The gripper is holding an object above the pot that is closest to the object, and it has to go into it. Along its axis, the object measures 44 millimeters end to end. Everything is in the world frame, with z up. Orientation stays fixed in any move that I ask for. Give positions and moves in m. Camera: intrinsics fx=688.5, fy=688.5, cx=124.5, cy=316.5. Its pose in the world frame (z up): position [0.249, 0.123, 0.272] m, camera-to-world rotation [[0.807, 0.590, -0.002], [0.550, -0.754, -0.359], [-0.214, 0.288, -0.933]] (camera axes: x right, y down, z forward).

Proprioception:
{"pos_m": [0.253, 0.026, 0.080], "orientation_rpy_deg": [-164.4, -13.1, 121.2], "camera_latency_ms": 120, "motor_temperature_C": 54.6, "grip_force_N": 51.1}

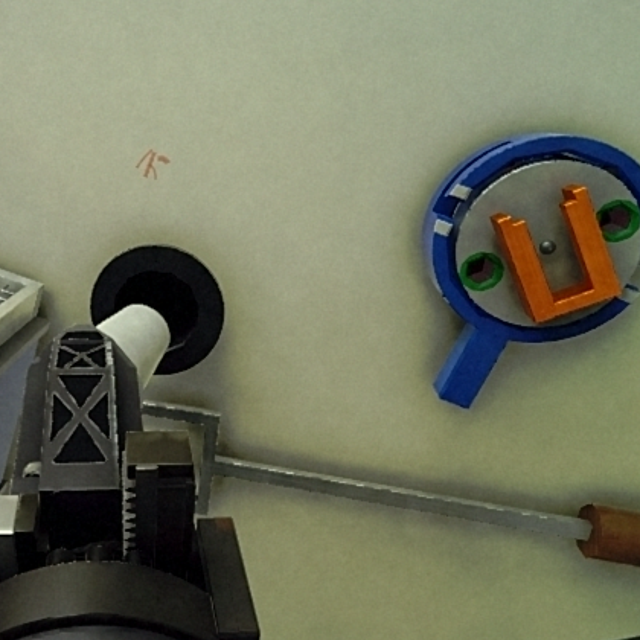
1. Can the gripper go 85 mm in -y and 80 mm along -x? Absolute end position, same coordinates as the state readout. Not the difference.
[0.173, -0.059, 0.080]
